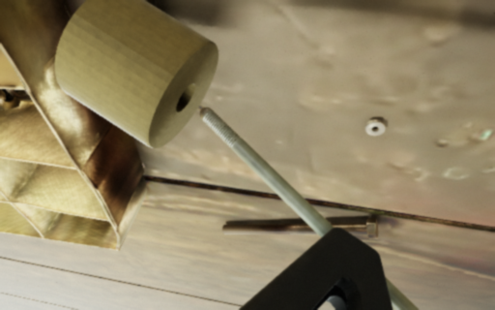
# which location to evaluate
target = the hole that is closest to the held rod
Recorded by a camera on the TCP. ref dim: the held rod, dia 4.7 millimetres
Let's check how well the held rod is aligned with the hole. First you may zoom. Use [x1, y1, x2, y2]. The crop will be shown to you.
[140, 60, 250, 170]
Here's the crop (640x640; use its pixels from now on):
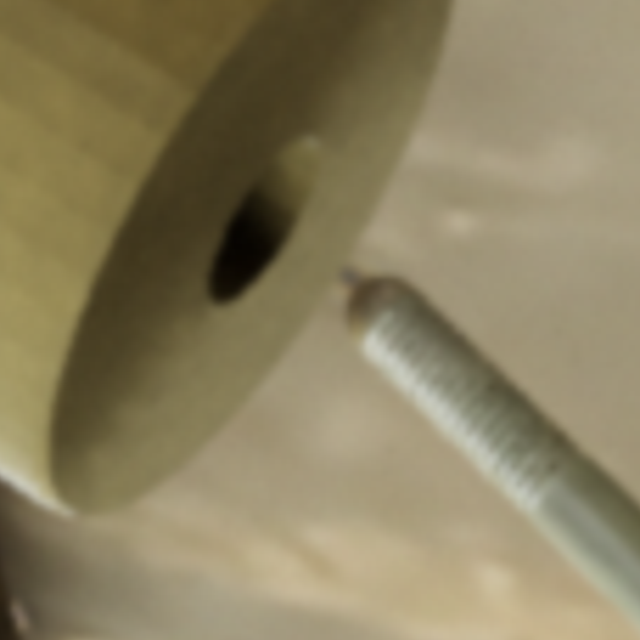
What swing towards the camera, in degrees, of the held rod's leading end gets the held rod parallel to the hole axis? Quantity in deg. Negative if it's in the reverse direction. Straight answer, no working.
9
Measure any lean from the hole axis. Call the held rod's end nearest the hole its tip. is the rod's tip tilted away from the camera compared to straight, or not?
yes
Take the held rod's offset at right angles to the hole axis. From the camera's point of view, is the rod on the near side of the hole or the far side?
The far side.
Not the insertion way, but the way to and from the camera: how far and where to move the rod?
4 mm closer to the camera
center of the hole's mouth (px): (265, 222)
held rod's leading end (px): (361, 292)
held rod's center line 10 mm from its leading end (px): (485, 414)
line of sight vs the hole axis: 73°
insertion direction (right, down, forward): [-0.84, -0.53, 0.07]
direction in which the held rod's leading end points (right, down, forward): [-0.70, -0.68, 0.22]
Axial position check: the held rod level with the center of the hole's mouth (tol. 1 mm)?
no
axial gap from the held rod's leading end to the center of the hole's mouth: 5 mm
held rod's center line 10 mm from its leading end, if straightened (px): (513, 389)
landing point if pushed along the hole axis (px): (279, 240)
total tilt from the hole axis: 15°
